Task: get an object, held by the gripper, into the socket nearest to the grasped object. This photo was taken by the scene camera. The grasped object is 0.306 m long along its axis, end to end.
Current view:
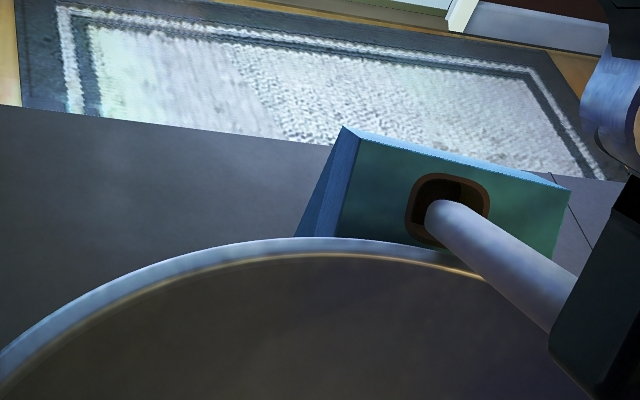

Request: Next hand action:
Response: It's lined up and straight, so push it straight in.
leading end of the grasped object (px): (447, 218)
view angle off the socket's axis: 17°
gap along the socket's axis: 0.9 mm
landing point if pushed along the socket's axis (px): (446, 218)
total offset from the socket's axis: 1.6 mm
